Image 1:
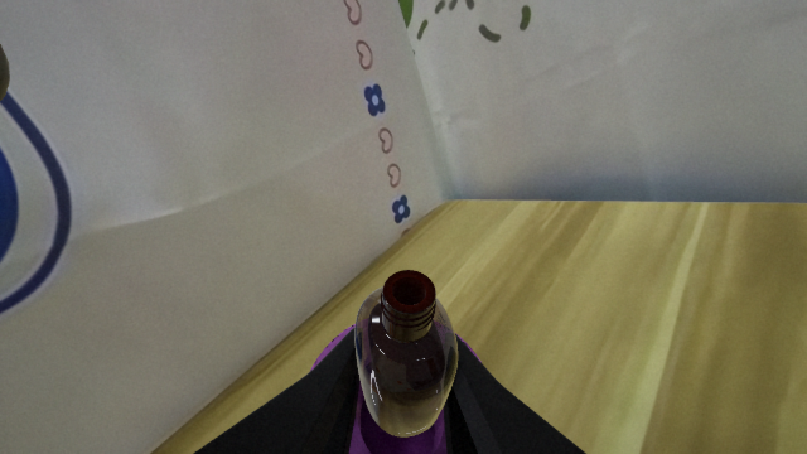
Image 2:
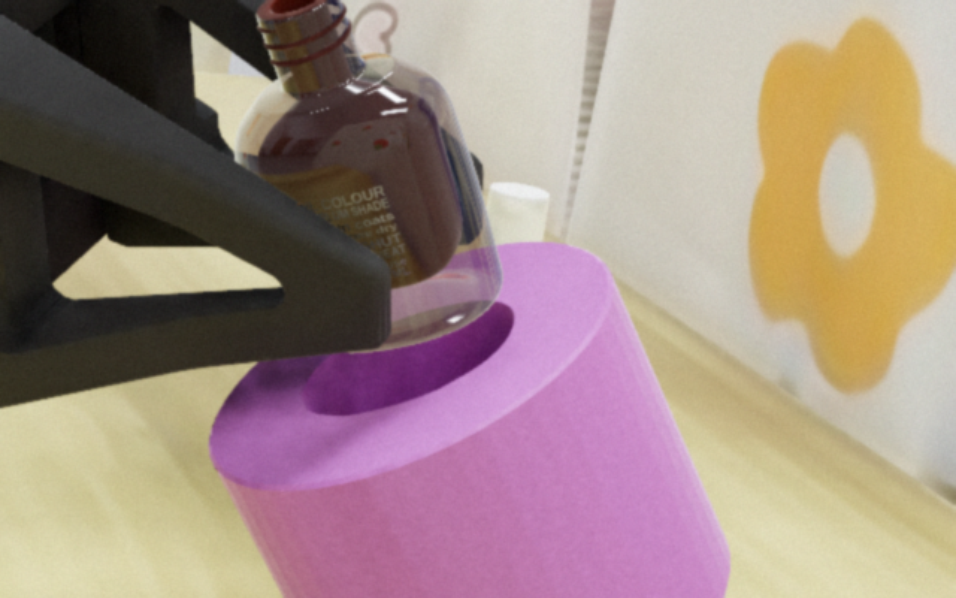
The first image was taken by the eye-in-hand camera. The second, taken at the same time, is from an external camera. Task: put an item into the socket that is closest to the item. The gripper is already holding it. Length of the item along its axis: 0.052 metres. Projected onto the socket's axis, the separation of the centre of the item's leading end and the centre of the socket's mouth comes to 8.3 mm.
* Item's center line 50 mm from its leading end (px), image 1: (408, 296)
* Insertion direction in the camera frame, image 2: [0.39, 0.84, 0.39]
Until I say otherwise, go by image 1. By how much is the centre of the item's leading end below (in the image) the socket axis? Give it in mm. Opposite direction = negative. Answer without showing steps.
-4.2
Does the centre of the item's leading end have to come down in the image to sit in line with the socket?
Yes
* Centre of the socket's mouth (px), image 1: (399, 404)
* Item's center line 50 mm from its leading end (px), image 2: (300, 15)
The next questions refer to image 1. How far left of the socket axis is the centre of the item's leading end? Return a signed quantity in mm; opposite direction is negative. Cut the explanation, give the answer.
-0.3
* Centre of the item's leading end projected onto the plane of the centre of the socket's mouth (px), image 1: (400, 391)
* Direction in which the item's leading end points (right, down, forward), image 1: [-0.04, 0.72, 0.69]
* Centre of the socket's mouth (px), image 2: (407, 356)
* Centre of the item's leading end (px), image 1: (401, 384)
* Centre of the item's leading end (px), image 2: (406, 309)
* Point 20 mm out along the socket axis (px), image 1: (401, 388)
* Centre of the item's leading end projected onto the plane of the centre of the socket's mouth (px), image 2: (428, 355)
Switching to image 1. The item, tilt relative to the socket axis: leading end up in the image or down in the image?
Down
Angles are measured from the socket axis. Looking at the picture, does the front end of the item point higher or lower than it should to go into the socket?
lower
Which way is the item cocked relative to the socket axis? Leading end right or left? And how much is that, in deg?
Right, 0.2°
